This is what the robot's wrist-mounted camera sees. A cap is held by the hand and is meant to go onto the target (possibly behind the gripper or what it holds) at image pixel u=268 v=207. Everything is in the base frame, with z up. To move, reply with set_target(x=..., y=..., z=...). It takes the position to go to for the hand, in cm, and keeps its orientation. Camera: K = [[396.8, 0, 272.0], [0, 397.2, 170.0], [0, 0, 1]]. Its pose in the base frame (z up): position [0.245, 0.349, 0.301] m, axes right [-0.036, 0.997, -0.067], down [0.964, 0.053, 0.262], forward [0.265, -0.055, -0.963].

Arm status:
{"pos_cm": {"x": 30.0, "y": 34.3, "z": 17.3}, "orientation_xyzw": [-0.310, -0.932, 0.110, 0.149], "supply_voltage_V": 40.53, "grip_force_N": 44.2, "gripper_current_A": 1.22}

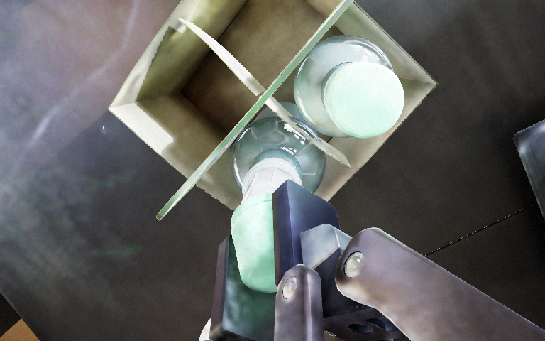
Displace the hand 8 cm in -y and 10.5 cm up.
set_target(x=30.0, y=26.3, z=27.8)

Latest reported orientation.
[-0.310, -0.932, 0.110, 0.149]
